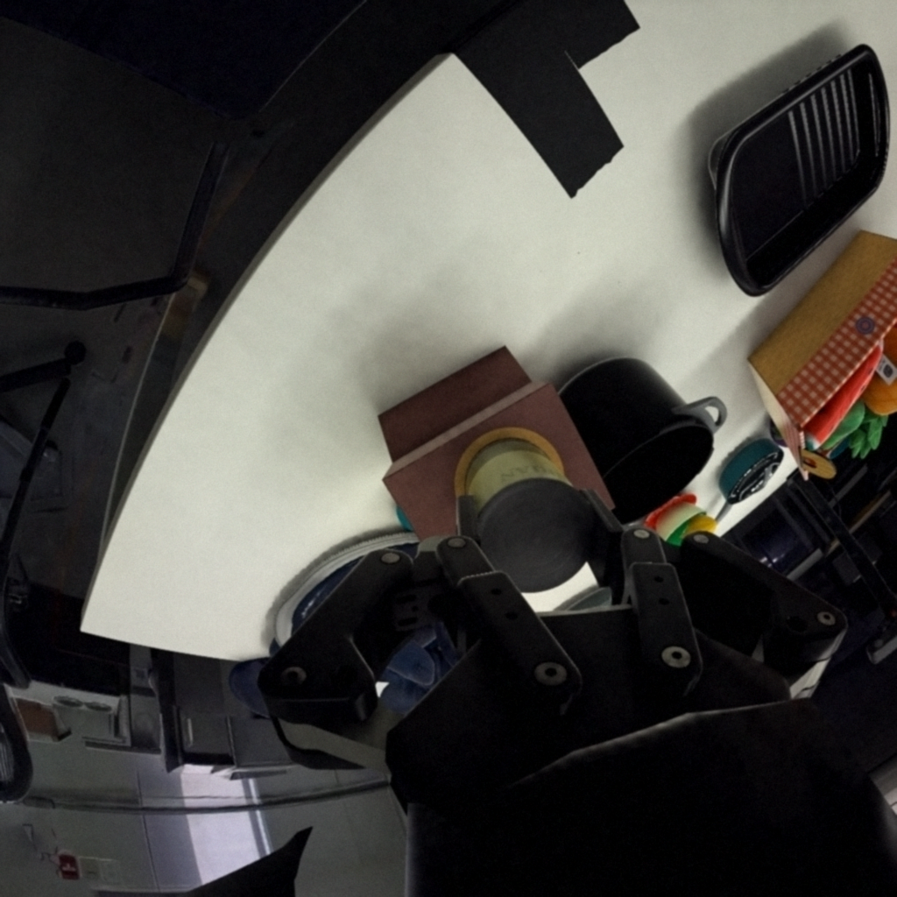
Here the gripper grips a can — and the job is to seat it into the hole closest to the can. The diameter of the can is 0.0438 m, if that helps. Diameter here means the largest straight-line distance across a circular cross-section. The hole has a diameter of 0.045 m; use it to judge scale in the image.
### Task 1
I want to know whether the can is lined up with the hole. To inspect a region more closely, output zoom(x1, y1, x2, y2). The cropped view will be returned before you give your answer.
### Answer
zoom(410, 400, 600, 590)
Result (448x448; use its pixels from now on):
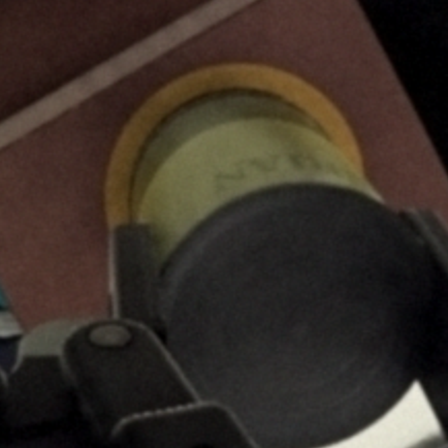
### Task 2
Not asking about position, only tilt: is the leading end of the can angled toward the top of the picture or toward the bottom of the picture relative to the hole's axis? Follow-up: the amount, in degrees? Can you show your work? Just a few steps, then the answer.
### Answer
Leading end at [238, 198]
50 mm back along its center line: [283, 298]
If it were straight, that would be at [285, 270]
The difference has a component of 28.6 px toward the bottom of the picture
At about 6.17 px/mm, that's 28.6 / 6.17 = 4.6 mm
Its tail end leans asin(4.6 / 50) = 5° that way, so its leading end points toward the top of the picture
Answer: Up, 5°
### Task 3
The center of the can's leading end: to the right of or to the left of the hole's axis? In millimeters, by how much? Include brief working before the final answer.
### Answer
Leading end at [238, 198], hole at [237, 195]
Gap along the axis ≈ 9.3 mm
Pushed straight in, it lands at [231, 188]
Its miss has a component of 5.5 px to the left
Scale that way ≈ 4.76 px/mm
Offset = 5.5 / 4.76 = 1.2 mm
Answer: Left, 1.2 mm
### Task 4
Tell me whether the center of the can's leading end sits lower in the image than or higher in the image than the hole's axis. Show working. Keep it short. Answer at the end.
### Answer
Leading end at [238, 198], hole at [237, 195]
Gap along the axis ≈ 9.3 mm
Pushed straight in, it lands at [231, 188]
Its miss has a component of 6.7 px toward the top of the picture
Scale that way ≈ 4.71 px/mm
Offset = 6.7 / 4.71 = 1.4 mm
Answer: Higher
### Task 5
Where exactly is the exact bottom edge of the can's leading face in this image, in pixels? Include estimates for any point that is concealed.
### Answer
[233, 299]
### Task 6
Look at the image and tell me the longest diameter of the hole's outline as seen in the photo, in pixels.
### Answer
216 px
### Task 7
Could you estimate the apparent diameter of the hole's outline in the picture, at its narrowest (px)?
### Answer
206 px
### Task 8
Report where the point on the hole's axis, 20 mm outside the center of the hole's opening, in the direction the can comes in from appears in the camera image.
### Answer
[252, 218]
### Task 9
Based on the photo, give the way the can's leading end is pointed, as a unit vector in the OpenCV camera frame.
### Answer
[-0.01, -0.23, 0.97]
